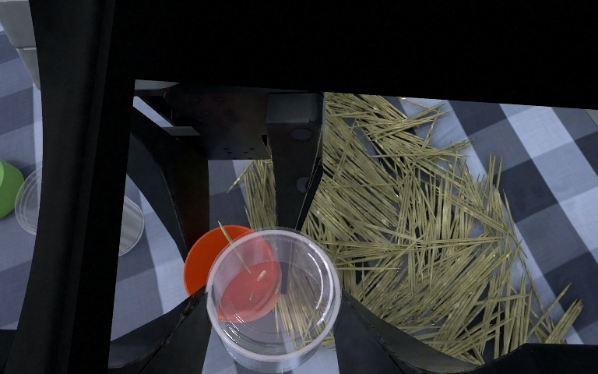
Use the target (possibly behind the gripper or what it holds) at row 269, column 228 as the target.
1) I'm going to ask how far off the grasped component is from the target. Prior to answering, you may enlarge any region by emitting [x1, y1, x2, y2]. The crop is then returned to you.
[110, 44, 440, 374]
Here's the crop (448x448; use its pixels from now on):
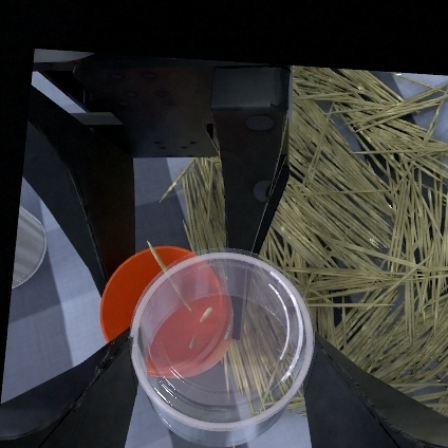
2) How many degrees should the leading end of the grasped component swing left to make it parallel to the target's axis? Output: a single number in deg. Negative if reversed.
-9
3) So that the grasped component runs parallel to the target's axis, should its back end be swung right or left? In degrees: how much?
9° left
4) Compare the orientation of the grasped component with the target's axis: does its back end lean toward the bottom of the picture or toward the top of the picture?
Up
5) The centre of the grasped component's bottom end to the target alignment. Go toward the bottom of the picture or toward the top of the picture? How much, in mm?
20.8 mm up
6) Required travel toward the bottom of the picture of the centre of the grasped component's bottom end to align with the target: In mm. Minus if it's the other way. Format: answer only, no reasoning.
-20.8
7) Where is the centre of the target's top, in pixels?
(160, 305)
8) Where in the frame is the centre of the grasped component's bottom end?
(221, 363)
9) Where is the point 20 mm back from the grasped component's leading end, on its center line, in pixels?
(222, 342)
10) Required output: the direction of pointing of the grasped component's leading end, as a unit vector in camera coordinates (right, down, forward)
[-0.07, 0.57, 0.82]
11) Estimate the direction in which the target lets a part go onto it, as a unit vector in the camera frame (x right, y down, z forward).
[0.08, 0.38, 0.92]
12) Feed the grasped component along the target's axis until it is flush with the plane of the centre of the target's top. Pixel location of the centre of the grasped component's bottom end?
(226, 366)
